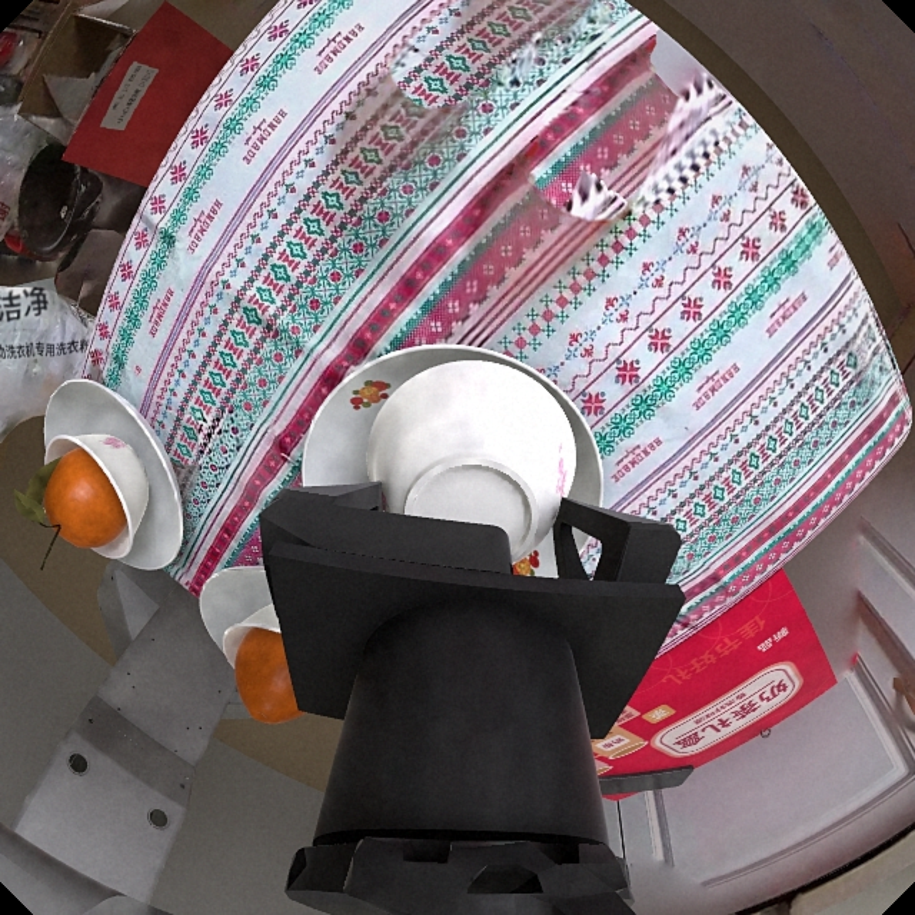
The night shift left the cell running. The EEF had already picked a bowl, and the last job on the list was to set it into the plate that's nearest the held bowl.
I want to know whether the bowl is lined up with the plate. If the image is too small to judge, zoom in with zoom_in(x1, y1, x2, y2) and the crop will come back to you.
zoom_in(210, 120, 780, 690)
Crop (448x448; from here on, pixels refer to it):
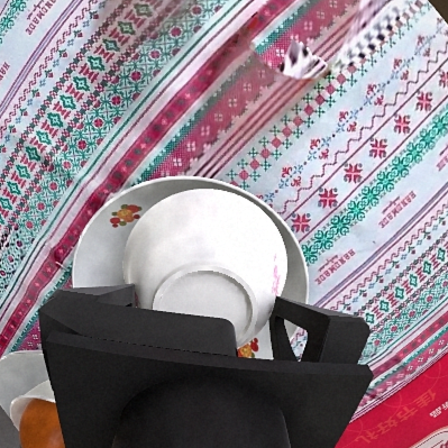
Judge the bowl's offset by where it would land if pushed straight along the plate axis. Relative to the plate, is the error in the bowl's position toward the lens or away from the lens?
Toward the lens
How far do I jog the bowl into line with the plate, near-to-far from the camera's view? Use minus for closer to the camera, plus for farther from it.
+28.5 mm
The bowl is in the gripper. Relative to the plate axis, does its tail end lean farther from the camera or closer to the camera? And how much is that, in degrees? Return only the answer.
closer, 4°
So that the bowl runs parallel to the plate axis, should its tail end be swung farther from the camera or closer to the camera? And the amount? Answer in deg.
farther, 4°
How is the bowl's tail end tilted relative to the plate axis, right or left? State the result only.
right
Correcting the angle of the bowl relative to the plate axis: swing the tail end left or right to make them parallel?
left
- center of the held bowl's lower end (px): (205, 270)
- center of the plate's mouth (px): (186, 299)
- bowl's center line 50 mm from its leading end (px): (205, 307)
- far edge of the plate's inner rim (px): (173, 382)
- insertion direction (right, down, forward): [0.09, -0.43, 0.90]
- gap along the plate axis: 6.0 mm
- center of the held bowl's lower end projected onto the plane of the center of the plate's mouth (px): (205, 267)
